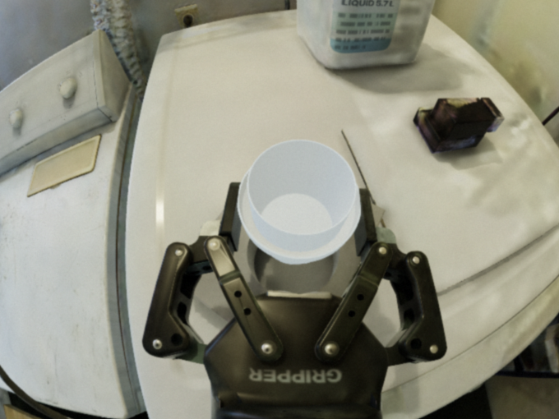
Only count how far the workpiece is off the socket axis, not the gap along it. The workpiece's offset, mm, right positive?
3 mm

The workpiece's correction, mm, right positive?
-3 mm

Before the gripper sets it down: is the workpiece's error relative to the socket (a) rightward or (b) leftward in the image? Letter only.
a

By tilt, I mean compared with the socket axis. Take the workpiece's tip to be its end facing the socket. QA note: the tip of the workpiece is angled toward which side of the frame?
Left

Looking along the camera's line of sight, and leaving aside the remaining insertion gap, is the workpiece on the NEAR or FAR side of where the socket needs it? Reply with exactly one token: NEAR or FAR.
FAR

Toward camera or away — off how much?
18 mm away from the camera.

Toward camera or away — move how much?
18 mm toward the camera.
